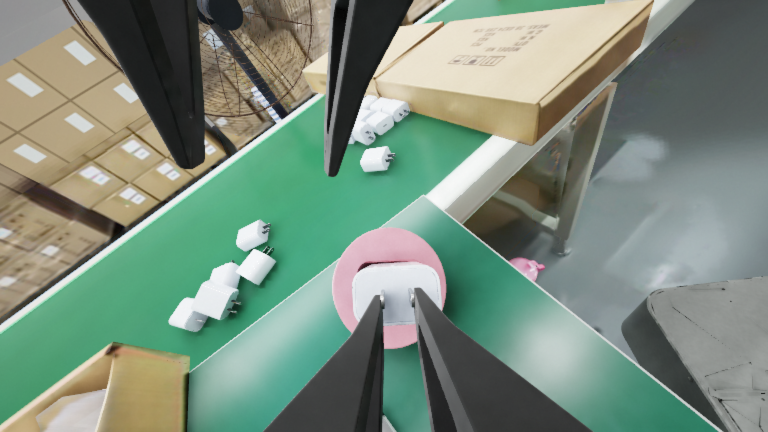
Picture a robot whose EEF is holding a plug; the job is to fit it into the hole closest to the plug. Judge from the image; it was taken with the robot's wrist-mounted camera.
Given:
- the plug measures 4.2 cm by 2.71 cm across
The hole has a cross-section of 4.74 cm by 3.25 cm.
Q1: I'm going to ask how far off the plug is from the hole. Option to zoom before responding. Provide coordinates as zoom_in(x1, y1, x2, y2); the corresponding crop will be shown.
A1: zoom_in(310, 200, 490, 380)
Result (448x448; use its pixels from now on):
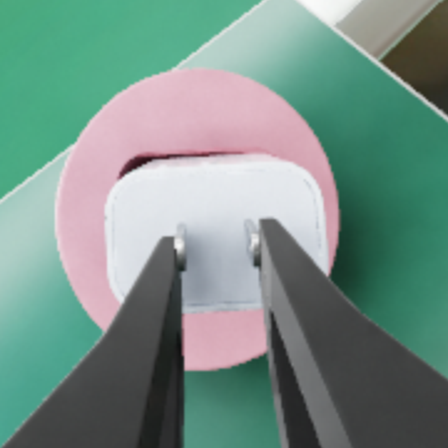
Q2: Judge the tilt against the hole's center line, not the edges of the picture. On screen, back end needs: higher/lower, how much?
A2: Higher, 6.5°
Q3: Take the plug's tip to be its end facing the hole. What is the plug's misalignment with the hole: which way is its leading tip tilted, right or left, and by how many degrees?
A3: Right, 14.2 degrees
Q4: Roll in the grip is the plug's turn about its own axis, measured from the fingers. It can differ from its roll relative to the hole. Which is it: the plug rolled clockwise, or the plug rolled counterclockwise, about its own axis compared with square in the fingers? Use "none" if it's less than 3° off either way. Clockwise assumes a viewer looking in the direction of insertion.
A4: none
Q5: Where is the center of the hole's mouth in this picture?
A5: (205, 210)
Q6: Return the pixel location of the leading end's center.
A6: (212, 209)
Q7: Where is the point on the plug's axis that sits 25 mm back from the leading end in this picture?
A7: (214, 224)
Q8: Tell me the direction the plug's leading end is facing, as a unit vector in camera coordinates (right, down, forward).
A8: [0.03, 0.14, 0.99]
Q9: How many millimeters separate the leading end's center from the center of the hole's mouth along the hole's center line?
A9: Unclear from nearly end-on: probably 0 to 9 mm. A side view would help.
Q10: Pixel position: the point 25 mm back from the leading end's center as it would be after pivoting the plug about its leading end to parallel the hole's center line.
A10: (241, 210)
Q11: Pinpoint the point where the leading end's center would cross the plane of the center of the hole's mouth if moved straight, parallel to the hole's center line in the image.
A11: (205, 209)
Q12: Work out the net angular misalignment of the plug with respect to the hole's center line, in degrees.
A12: 15.7°
